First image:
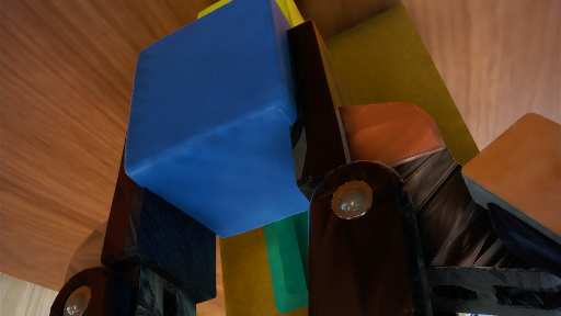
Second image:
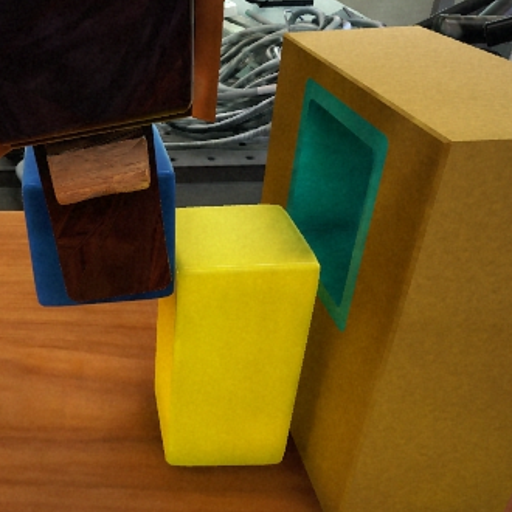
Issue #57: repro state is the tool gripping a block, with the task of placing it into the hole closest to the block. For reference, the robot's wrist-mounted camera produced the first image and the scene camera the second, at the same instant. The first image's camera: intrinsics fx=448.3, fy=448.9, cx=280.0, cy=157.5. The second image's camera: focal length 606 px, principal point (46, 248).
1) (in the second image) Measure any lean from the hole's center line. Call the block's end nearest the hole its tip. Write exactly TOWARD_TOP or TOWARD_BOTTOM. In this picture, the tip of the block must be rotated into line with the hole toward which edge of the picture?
TOWARD_BOTTOM

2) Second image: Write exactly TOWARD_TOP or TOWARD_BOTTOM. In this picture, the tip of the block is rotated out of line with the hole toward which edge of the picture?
TOWARD_TOP
